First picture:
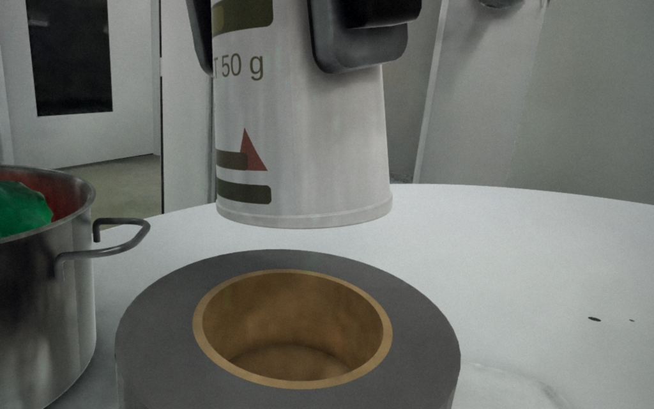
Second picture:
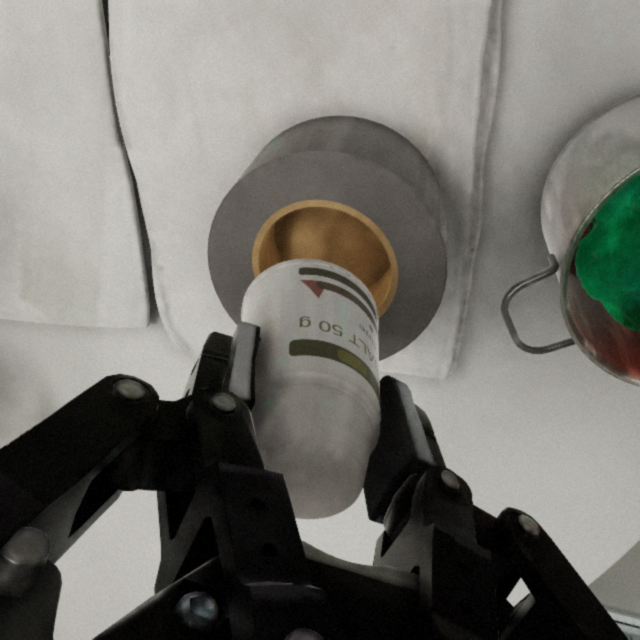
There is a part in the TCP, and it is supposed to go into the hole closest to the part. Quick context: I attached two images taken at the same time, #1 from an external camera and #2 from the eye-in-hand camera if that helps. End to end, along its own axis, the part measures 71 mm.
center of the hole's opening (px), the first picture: (294, 316)
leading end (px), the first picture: (304, 205)
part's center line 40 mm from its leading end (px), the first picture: (301, 37)
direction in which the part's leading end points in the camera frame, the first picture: [0.01, 0.98, 0.22]
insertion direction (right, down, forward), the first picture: [-0.10, 0.94, 0.32]
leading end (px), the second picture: (310, 318)
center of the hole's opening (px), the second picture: (324, 271)
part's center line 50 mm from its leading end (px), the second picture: (305, 428)
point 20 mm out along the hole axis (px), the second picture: (315, 298)
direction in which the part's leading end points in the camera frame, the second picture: [0.01, -0.57, 0.82]
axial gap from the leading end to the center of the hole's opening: 31.9 mm
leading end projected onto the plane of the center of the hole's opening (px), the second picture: (324, 273)
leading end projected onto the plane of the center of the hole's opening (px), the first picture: (295, 314)
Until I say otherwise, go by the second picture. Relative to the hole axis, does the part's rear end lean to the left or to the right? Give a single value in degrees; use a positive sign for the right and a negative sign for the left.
8
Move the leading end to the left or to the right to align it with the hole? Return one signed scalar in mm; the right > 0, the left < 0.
-0.4
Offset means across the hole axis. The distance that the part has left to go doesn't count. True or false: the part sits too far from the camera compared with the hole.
True
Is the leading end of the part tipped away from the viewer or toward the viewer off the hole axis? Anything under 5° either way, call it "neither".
neither
